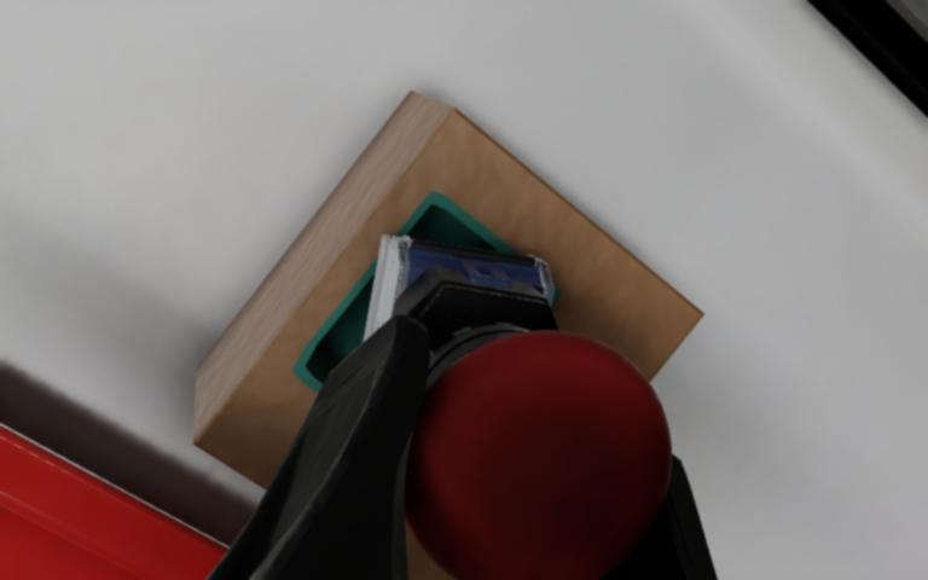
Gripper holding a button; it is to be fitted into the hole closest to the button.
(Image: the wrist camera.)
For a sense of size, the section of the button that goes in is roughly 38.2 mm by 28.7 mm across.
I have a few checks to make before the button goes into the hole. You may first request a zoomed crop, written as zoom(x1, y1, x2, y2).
zoom(90, 60, 610, 580)
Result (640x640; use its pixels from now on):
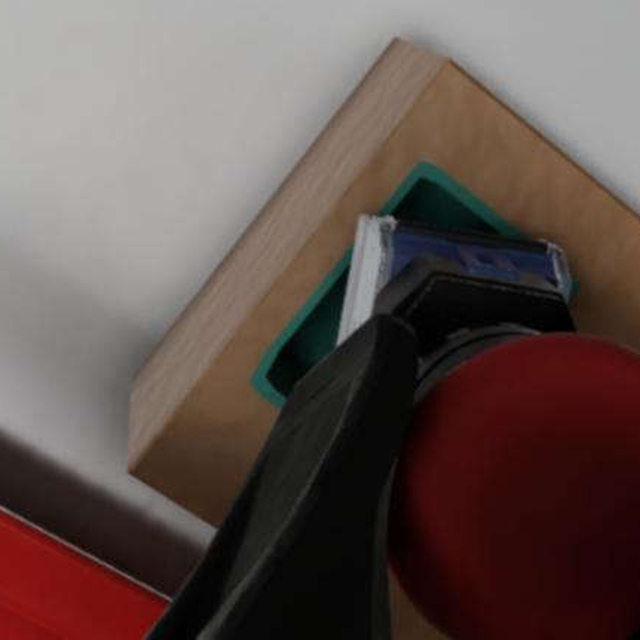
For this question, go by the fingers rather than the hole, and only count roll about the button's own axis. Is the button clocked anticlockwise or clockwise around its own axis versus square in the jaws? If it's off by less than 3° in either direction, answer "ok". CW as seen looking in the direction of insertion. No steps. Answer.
anticlockwise
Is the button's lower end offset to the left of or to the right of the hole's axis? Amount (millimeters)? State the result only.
right, 1.2 mm
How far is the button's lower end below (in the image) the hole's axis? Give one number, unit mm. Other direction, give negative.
-1.4
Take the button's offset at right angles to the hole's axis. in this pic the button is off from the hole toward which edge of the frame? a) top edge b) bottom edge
a
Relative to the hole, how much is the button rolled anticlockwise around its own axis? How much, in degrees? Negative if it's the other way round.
28
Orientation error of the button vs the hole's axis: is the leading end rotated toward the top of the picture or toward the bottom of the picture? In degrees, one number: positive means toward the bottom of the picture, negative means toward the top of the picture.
0
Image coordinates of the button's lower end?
(427, 327)
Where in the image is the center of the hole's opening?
(417, 332)
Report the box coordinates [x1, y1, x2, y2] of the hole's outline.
[258, 170, 570, 485]
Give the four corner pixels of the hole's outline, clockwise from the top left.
(420, 170), (570, 287), (413, 485), (258, 379)
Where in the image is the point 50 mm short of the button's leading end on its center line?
(507, 438)
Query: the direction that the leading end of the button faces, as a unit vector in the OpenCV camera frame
[-0.22, -0.24, 0.95]
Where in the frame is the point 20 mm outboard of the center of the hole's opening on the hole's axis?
(443, 370)
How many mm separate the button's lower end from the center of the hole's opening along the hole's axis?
2.5 mm
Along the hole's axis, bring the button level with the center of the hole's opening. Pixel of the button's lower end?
(424, 323)
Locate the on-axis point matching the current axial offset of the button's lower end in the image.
(420, 337)
